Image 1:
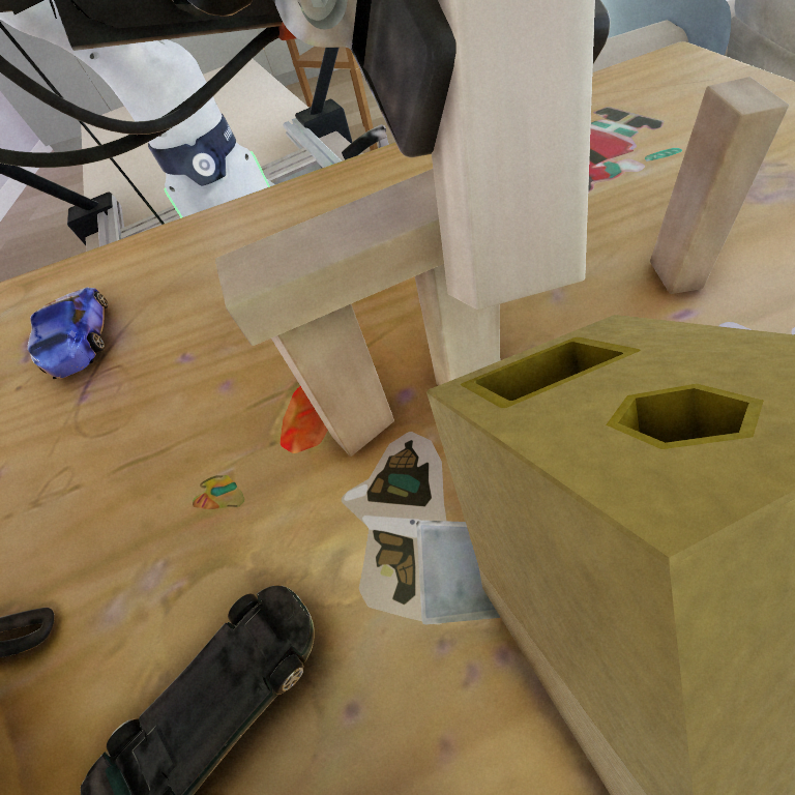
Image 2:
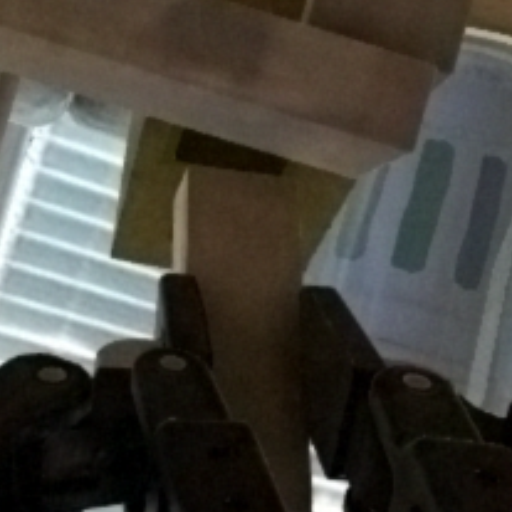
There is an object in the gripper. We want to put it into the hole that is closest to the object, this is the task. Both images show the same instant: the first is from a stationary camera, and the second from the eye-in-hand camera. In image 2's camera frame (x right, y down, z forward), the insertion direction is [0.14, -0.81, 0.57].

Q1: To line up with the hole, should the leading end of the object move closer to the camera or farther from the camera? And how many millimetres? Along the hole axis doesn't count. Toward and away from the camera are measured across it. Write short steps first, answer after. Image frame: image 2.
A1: Image 2: leading end at [234, 187], hole at [235, 145]
Image 1: leading end at [513, 288], hole at [544, 368]
Let g be the gap along the axis, d the offset away from image 2's camera, and s the offset to the right in image 2
s ≈ 0.1 mm
In image 2 it looks 9.3 mm out along the axis: 0.7 g + 0.72 d = 9.3
In image 1 it looks 17.9 mm out along the axis: 0.93 g - 0.25 d + 0.25 s = 17.9
Solving: g = 18.0 mm, d = -4.6 mm
=> Farther, 4.6 mm
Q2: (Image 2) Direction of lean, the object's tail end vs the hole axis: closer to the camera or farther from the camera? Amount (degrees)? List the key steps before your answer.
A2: Leading end at [234, 187]
50 mm back along its center line: [235, 400]
If it were straight, that would be at [227, 380]
The difference has a component of 23.3 px farther from the camera
At about 2.54 px/mm, that's 23.3 / 2.54 = 9.2 mm
Its tail end leans asin(9.2 / 50) = 11° that way, so its leading end points closer to the camera
=> Farther, 11°
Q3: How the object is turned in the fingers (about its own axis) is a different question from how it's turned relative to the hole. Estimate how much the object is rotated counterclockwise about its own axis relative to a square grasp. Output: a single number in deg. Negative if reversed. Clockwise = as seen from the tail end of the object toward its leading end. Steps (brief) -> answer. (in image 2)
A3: Across its leading end, its midline runs from [180, 180] to [288, 194]
Square in the fingers, that would run from [179, 183] to [289, 191]
So it's rolled about 5° clockwise
=> -5
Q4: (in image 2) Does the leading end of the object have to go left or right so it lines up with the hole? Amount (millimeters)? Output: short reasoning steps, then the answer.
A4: Leading end at [234, 187], hole at [235, 145]
Gap along the axis ≈ 17.9 mm
Pushed straight in, it lands at [236, 132]
Its miss has a component of 0.6 px right
Scale that way ≈ 4.23 px/mm
Offset = 0.6 / 4.23 = 0.1 mm
=> Left, 0.1 mm
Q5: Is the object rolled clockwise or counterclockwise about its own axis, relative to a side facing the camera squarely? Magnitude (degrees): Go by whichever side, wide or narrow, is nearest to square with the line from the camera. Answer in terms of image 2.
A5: Clockwise, 16°
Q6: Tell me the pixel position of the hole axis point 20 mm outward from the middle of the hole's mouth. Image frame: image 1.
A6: [527, 277]
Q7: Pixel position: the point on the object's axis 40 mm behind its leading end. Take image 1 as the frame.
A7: [504, 55]
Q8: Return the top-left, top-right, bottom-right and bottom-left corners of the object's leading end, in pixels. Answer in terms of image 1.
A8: [446, 295], [544, 269], [586, 281], [477, 311]
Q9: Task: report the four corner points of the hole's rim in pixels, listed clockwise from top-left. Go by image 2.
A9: [188, 109], [302, 130], [279, 179], [173, 159]
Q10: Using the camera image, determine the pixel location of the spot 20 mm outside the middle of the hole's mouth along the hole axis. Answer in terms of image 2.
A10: [233, 207]
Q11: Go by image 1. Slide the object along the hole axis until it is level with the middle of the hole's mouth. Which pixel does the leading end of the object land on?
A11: [529, 365]
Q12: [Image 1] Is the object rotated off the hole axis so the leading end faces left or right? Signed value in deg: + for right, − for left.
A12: -9
